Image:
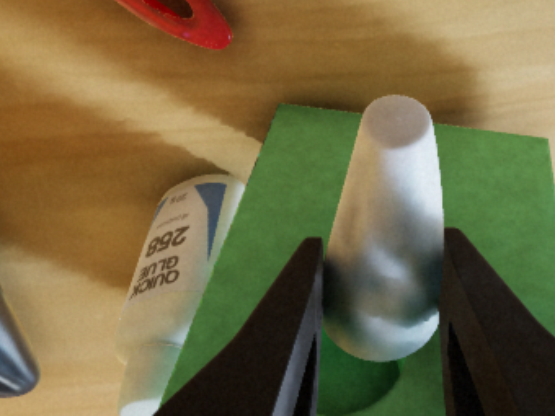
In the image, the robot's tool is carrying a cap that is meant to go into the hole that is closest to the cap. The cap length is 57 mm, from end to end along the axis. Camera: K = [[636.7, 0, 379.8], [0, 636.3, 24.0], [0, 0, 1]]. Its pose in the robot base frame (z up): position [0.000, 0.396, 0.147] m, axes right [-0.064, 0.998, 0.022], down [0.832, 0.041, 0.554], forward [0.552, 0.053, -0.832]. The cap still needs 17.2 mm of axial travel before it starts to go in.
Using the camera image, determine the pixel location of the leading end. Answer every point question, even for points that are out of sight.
(378, 300)

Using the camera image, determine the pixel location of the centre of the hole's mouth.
(334, 343)

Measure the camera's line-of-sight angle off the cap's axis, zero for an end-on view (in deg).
22

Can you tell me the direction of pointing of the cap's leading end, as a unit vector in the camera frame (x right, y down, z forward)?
[-0.04, 0.71, 0.71]

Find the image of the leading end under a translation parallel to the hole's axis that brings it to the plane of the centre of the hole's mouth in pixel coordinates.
(373, 350)

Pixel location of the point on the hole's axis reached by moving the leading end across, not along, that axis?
(336, 292)

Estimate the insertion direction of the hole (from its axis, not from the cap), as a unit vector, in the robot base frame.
[1.00, 0.00, 0.00]

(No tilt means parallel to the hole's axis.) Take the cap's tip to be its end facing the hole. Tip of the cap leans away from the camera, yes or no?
Yes

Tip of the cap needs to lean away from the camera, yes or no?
No

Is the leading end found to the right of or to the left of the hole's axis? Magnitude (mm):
8.0 mm right

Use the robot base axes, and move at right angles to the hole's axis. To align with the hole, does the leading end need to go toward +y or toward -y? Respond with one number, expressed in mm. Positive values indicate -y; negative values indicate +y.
7.9

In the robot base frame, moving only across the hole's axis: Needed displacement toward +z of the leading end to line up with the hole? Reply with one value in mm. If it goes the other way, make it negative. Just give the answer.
-1.3

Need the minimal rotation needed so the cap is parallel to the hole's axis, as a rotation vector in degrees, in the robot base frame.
[0, -11, -1]
